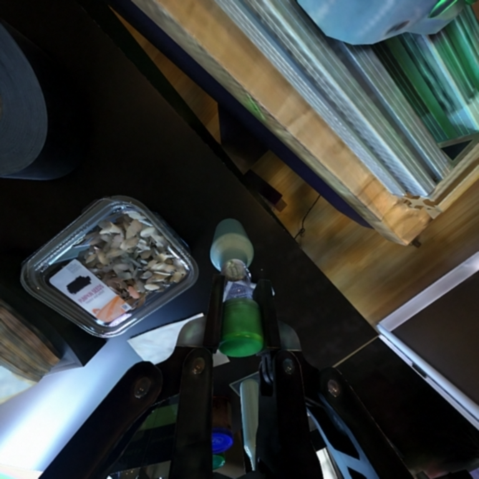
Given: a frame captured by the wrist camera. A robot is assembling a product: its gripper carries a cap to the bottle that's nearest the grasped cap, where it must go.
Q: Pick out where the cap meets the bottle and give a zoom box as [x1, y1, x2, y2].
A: [190, 260, 310, 380]
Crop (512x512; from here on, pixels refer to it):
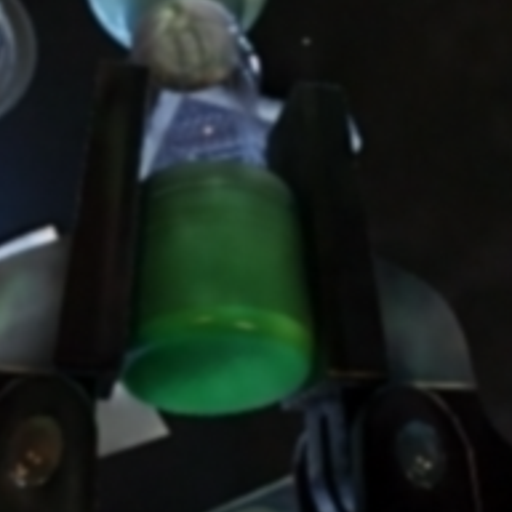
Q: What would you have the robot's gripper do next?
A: Swing the cap's rear end 4 degrees right and 14 degrees towards the camera, pivoting on its leading end. Move the cap 5.2 mm towards the camera. Then slide it straight on.
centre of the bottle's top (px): (199,150)
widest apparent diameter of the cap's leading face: 176 px
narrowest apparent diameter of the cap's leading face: 103 px
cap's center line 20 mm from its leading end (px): (215,371)
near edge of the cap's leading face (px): (201,157)
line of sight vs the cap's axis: 58 degrees
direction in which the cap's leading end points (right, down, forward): [-0.04, -0.54, 0.84]
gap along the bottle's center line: 7.2 mm
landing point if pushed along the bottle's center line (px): (204,177)
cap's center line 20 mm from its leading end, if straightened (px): (224,344)
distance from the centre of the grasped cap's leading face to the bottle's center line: 5.2 mm
